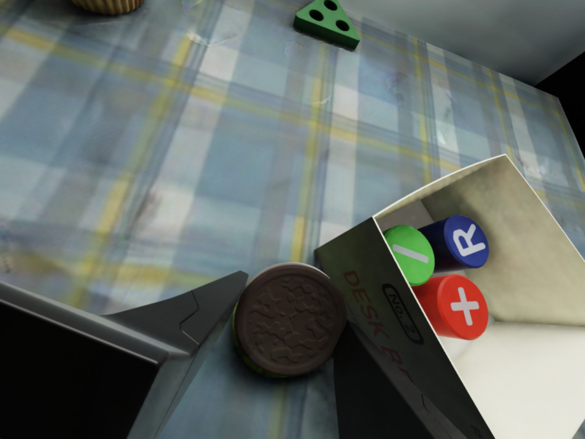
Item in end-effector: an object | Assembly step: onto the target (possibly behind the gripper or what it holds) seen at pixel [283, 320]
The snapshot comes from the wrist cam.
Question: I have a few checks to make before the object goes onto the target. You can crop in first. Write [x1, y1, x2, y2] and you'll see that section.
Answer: [120, 180, 370, 430]
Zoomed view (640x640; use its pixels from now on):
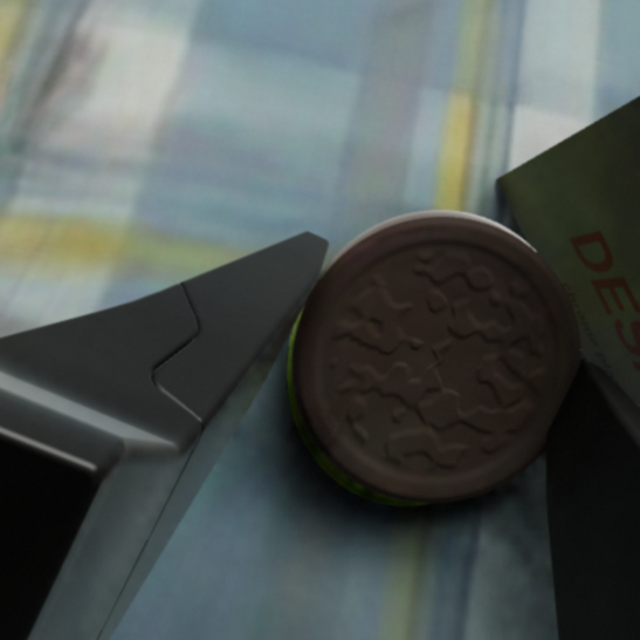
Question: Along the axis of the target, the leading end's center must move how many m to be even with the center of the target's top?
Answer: Can't tell exactly from nearly end-on: probably 0.003 to 0.016 m. A look from the side would help.
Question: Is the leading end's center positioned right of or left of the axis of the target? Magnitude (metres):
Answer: right, 0.001 m
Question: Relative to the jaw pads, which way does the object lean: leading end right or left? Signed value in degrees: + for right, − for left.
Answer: 0.5
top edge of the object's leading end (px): [441, 208]
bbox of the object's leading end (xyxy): [297, 208, 569, 478]
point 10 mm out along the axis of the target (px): [431, 363]
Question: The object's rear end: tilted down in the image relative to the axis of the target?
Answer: yes
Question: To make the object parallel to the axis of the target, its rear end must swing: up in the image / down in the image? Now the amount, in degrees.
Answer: up, 21.7 degrees
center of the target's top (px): [417, 359]
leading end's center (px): [436, 344]
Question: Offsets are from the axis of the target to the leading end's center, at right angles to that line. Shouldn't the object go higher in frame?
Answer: No
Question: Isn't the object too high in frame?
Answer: Yes
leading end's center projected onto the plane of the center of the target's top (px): [420, 342]
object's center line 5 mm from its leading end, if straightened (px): [444, 345]
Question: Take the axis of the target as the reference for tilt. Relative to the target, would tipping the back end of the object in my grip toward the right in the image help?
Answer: Yes
